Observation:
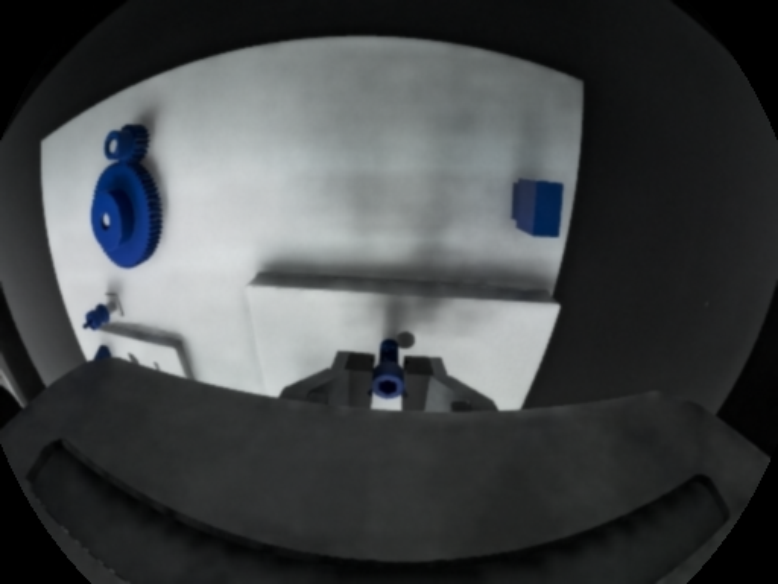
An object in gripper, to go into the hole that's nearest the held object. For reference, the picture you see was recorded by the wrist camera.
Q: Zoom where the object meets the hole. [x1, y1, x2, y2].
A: [290, 300, 450, 460]
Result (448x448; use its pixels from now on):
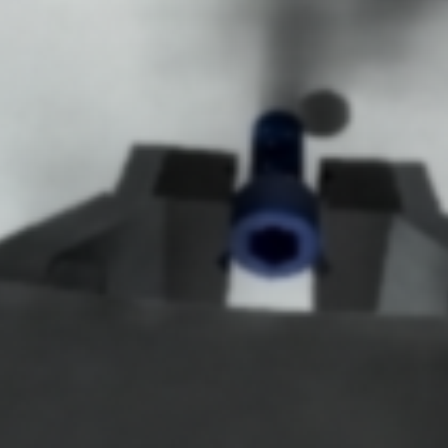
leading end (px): [278, 128]
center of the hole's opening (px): [323, 114]
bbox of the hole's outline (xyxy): [295, 91, 350, 137]
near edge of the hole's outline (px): [322, 91]
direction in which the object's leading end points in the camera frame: [0.02, -0.39, 0.92]
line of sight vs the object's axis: 34 degrees
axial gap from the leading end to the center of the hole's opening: 2.1 mm
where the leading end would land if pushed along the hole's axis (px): [278, 121]
